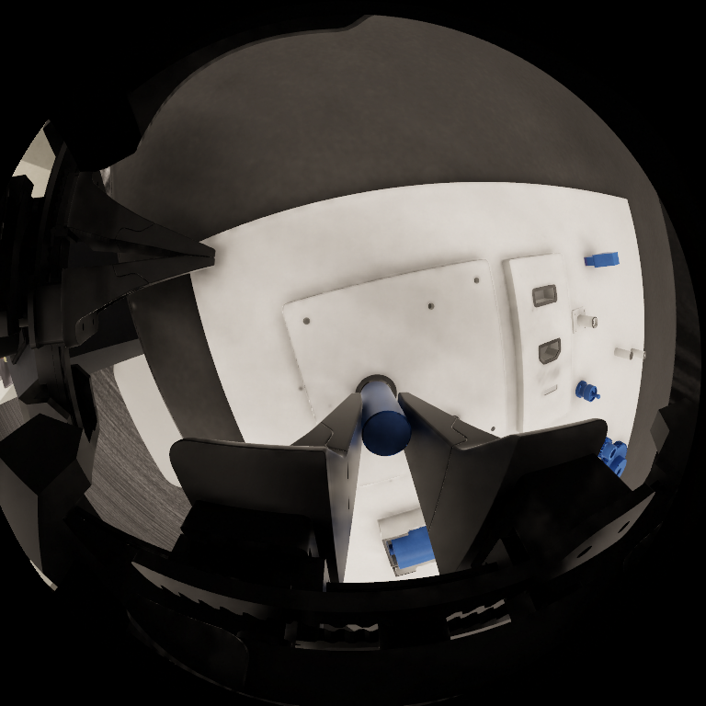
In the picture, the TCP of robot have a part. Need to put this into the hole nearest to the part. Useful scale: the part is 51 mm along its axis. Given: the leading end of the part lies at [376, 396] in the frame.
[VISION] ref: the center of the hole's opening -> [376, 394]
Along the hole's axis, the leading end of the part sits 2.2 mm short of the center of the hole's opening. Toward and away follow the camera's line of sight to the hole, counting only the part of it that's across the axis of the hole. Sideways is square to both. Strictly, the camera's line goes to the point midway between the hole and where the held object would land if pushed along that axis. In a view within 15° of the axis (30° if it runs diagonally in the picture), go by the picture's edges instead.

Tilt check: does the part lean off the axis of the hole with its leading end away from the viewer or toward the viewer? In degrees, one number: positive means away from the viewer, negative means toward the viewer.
7.5
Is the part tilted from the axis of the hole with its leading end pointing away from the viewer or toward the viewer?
away
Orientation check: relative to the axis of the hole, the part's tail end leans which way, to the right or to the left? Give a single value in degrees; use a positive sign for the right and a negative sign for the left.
-2.2
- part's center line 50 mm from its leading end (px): [388, 436]
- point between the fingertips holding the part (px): [376, 404]
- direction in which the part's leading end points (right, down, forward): [0.01, -0.09, 1.00]
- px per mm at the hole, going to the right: 2.0
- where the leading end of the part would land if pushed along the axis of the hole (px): [375, 394]
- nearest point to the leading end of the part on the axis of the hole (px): [376, 396]
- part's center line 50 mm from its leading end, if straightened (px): [401, 449]
